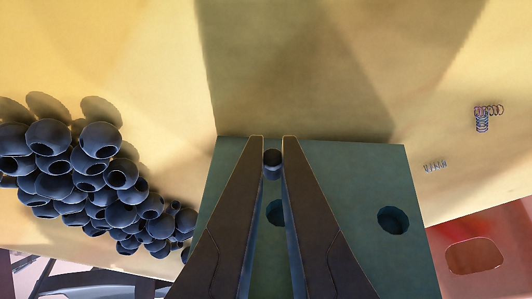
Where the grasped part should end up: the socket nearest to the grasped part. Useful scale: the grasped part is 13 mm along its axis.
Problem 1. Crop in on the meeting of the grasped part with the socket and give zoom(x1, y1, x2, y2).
zoom(220, 120, 340, 240)
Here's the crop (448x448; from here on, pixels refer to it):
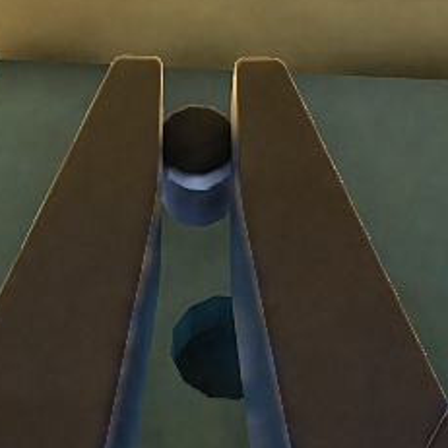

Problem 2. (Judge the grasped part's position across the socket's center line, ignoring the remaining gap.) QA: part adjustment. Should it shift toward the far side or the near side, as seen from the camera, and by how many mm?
Near side, 5.4 mm

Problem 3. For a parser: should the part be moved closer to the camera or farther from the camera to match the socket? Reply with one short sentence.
It should be moved closer to the camera.

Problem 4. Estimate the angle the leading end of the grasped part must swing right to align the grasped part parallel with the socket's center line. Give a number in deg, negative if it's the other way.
0

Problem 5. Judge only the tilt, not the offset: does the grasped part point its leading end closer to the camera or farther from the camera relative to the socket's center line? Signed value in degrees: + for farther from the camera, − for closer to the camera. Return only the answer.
12

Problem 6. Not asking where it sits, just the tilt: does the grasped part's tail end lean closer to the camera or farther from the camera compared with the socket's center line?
Closer

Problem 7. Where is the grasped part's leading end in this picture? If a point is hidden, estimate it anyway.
(198, 192)

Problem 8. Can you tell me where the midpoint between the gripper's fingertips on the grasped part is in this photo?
(190, 88)

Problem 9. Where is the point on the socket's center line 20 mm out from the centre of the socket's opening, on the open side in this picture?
(229, 256)

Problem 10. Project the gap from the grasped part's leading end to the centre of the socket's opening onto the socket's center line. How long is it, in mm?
23.3 mm

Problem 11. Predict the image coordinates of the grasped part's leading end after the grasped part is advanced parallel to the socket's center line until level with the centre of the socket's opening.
(200, 303)

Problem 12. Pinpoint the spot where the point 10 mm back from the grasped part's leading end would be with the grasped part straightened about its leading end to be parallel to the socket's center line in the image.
(197, 132)

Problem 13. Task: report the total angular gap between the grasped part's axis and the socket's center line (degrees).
12°
